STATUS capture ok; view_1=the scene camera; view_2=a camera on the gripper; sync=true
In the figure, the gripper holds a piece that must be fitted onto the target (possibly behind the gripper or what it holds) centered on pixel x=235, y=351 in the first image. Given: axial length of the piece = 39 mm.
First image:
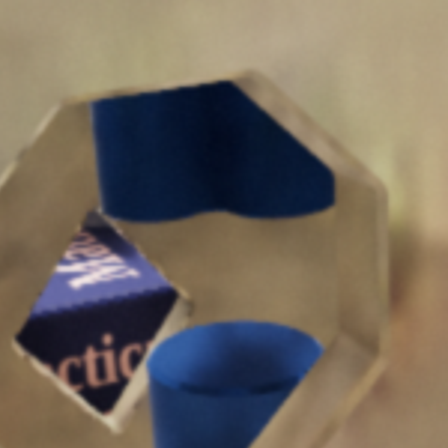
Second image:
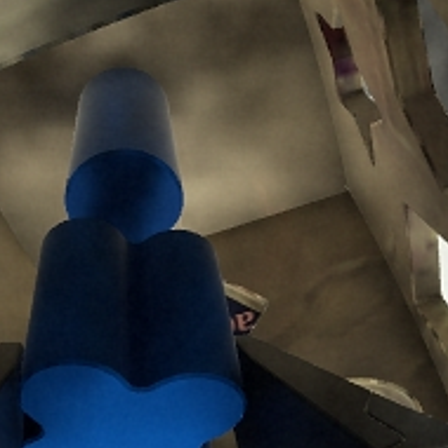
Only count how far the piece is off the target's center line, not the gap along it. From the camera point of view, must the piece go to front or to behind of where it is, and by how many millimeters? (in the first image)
To front, 5.9 mm
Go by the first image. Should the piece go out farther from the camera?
No
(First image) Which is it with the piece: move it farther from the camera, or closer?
Move it closer to the camera, 5.9 mm.
